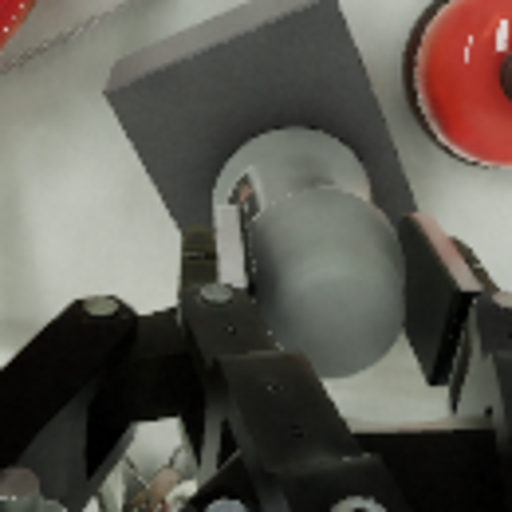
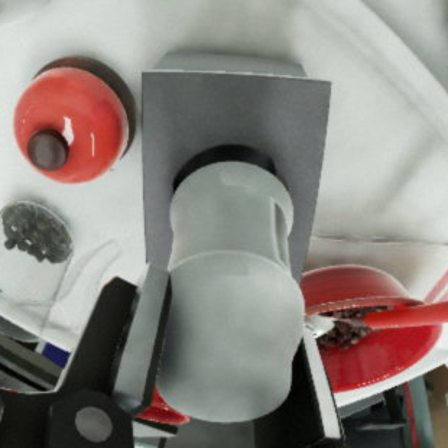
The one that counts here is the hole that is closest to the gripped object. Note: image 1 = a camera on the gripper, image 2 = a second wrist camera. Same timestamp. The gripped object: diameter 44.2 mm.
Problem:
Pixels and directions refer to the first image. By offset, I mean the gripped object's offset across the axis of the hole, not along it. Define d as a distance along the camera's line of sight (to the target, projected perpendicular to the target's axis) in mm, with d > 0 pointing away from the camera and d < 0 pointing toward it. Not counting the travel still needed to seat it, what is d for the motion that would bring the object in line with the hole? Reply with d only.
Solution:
2.2

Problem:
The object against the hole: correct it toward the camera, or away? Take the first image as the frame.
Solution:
away

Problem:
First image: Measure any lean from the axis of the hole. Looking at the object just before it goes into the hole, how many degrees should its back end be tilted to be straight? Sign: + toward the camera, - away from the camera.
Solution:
-9°

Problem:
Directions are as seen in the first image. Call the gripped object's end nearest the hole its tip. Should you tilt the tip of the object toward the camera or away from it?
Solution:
toward

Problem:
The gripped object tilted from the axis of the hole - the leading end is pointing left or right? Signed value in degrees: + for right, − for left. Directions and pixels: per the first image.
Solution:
-4

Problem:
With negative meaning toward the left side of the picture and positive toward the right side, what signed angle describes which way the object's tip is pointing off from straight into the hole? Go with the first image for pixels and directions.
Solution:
-4°
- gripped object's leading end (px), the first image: (291, 204)
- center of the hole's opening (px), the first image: (293, 199)
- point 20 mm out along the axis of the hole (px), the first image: (298, 235)
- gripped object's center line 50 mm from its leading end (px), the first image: (321, 280)
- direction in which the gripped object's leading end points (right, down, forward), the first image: [0.00, -0.31, 0.95]
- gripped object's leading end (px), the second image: (231, 216)
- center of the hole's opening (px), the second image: (230, 203)
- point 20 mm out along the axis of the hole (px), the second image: (236, 228)
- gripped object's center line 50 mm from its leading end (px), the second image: (226, 327)
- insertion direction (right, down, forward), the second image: [-0.02, -0.32, 0.95]
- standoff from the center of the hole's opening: 6.5 mm
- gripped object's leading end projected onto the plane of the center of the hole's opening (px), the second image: (229, 208)
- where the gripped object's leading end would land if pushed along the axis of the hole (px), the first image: (290, 193)

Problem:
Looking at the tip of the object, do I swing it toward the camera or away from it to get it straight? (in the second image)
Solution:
Away
